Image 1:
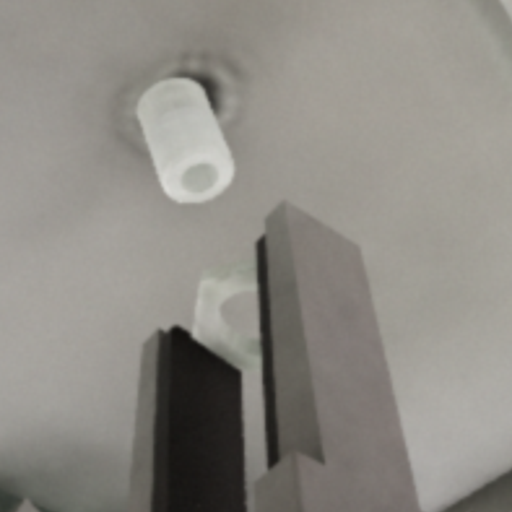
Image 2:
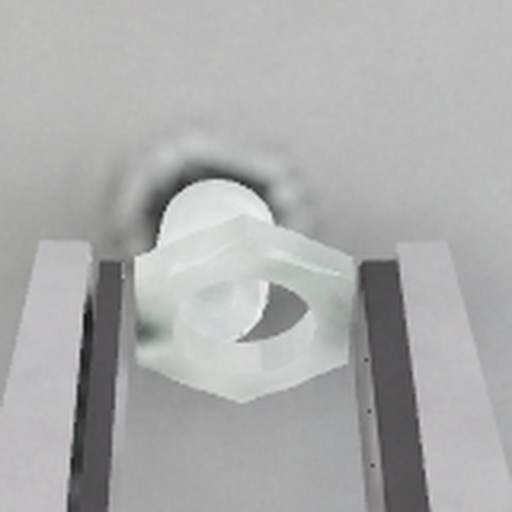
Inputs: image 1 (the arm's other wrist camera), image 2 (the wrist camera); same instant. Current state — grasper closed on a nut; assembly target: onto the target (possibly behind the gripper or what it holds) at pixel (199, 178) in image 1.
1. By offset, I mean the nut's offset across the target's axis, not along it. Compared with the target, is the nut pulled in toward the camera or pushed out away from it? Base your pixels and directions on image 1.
Pushed out

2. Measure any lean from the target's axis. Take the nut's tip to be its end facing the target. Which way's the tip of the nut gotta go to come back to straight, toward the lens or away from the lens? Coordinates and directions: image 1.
Toward

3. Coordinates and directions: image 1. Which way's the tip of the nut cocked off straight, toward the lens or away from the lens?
Away

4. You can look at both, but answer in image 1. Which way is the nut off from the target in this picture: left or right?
right

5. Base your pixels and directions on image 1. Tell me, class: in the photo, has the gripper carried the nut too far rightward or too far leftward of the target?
It has carried it too far rightward.

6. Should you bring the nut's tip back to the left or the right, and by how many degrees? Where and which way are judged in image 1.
The left, 18°

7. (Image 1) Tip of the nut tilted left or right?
Right
